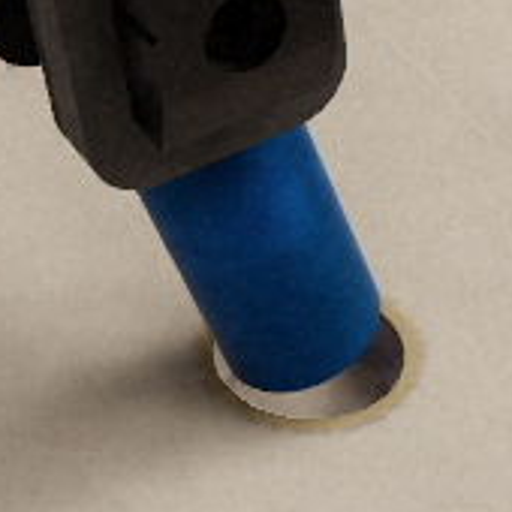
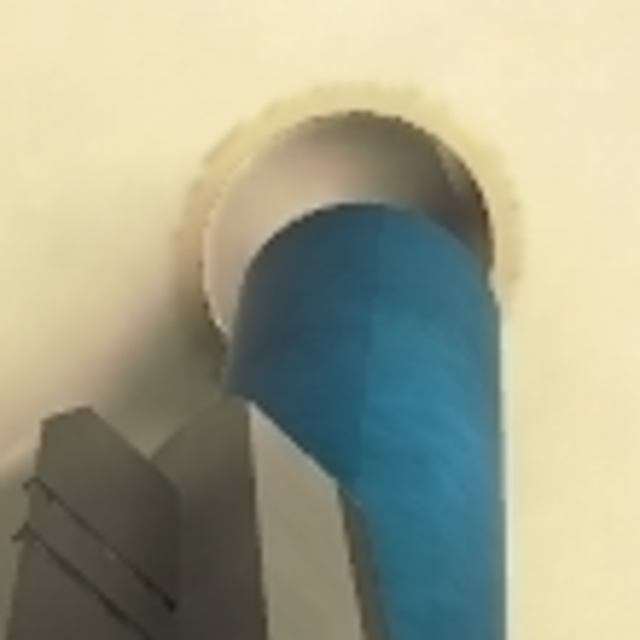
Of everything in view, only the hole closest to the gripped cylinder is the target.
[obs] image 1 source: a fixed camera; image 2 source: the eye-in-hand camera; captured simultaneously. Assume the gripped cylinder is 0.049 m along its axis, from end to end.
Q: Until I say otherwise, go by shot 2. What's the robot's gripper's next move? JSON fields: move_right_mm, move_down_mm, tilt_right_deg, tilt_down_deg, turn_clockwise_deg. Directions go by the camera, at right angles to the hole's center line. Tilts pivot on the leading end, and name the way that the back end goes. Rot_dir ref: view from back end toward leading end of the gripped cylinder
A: {"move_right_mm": -0.1, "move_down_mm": -2.3, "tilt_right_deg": 16, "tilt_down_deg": -11, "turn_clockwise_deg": 0}
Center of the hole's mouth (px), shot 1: (308, 350)
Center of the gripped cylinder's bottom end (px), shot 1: (303, 328)
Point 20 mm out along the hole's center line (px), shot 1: (313, 186)
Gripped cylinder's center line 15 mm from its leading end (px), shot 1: (251, 220)
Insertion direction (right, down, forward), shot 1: [0.02, 0.77, 0.64]
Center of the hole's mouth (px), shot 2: (348, 257)
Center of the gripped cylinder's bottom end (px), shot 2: (369, 319)
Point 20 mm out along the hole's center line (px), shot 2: (439, 372)
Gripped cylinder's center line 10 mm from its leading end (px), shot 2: (359, 411)
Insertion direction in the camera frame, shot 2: [-0.14, -0.23, 0.96]
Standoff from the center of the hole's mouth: 0.0049 m
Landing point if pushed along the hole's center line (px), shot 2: (349, 293)
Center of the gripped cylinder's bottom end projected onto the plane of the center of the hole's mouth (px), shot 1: (302, 367)
